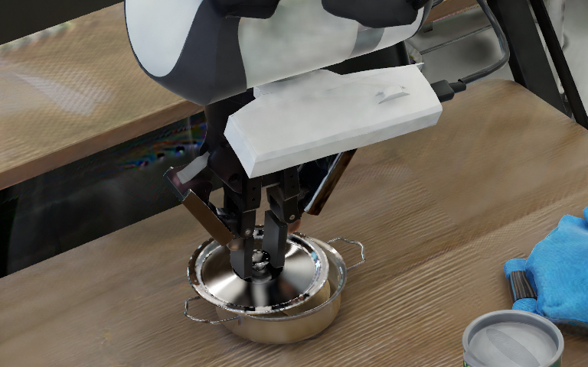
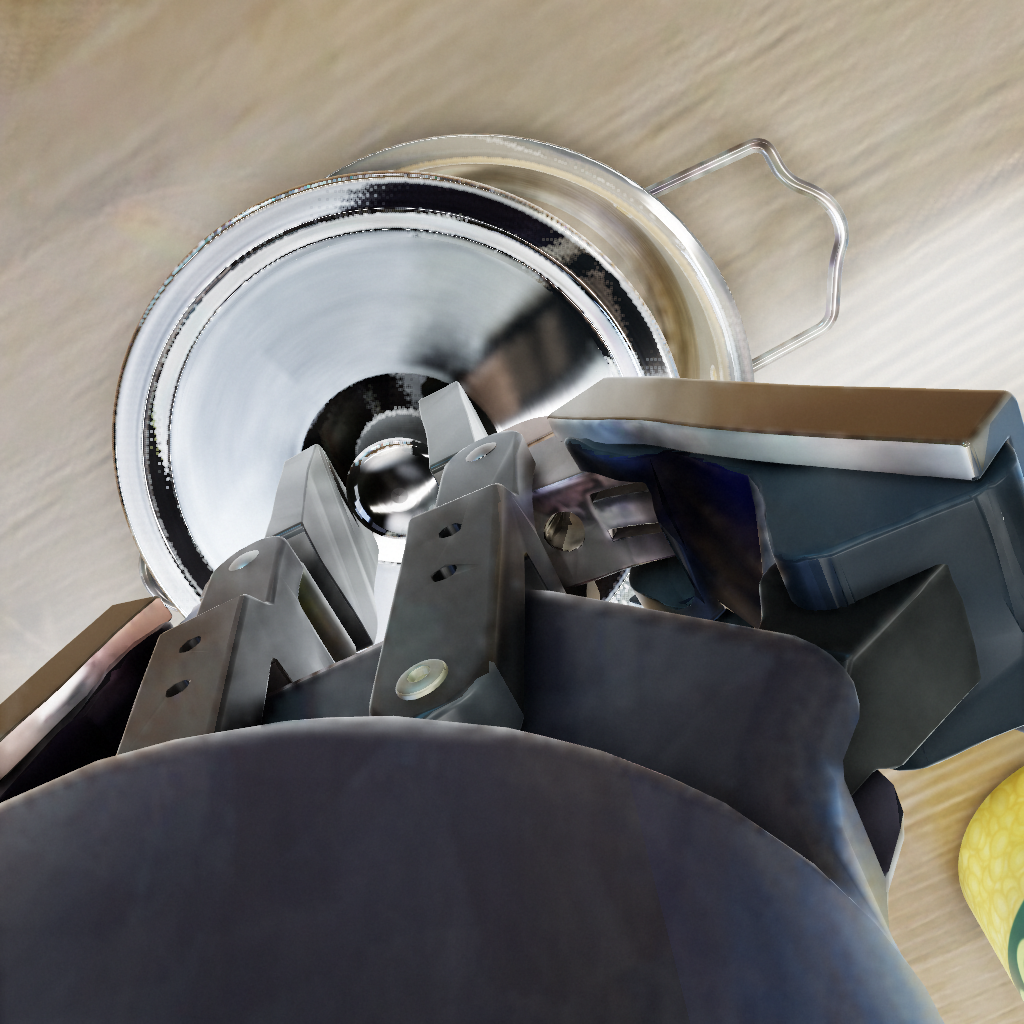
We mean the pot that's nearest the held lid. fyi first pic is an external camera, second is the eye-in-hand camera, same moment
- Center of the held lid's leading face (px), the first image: (258, 271)
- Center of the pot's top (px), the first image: (276, 273)
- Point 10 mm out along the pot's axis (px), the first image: (276, 262)
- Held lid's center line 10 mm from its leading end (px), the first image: (257, 260)
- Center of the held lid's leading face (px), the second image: (404, 464)
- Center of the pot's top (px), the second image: (479, 425)
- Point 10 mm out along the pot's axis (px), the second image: (478, 443)
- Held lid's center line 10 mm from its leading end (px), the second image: (401, 484)
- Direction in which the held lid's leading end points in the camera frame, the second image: [-0.03, -0.38, 0.92]
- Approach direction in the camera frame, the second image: [-0.02, -0.37, 0.93]
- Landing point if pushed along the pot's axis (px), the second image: (407, 451)
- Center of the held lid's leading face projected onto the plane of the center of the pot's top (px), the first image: (258, 279)
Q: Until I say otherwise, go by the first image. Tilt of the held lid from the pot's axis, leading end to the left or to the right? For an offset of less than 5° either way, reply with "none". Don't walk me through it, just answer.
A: none
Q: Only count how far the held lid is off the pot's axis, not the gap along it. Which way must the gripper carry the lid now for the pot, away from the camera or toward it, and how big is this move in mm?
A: Away from the camera, 5.2 mm.
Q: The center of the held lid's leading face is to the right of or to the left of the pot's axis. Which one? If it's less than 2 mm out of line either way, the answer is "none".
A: Left
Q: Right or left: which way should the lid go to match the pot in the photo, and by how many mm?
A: Right, 12.8 mm
